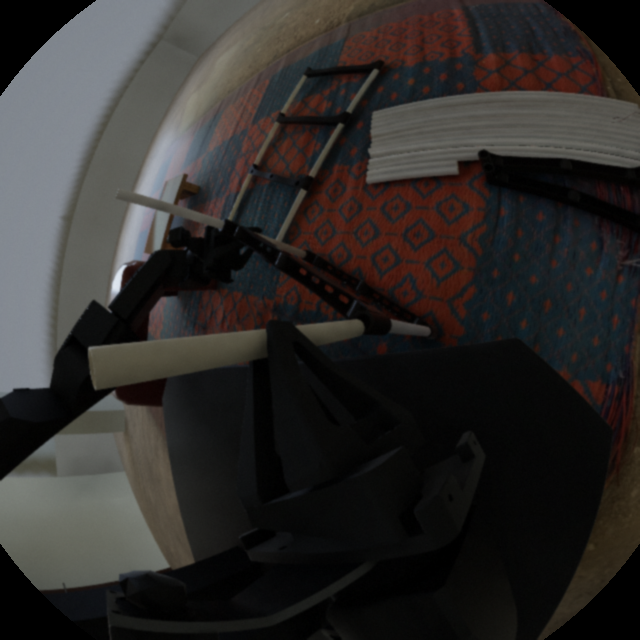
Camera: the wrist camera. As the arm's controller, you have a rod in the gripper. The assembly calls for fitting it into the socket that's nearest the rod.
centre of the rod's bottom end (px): (356, 327)
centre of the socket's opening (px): (362, 322)
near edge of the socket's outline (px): (370, 323)
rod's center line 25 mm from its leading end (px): (340, 330)
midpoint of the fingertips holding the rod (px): (269, 330)
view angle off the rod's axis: 26.3°
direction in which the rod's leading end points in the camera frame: [0.55, -0.05, 0.83]
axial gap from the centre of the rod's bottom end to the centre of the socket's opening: 6 mm
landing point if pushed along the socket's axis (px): (360, 328)
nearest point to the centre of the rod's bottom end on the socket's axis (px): (358, 321)
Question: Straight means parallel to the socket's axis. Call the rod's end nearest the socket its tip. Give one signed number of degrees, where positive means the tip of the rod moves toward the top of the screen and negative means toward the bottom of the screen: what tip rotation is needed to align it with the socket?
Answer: -7.0
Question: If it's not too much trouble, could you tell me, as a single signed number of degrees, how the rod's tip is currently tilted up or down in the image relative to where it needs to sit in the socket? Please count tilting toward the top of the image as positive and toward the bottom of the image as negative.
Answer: +7.0°
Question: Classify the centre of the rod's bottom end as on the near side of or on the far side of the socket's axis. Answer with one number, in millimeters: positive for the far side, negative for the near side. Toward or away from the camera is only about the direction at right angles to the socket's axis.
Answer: 1
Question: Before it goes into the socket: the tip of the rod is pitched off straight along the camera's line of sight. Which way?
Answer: Away from the lens
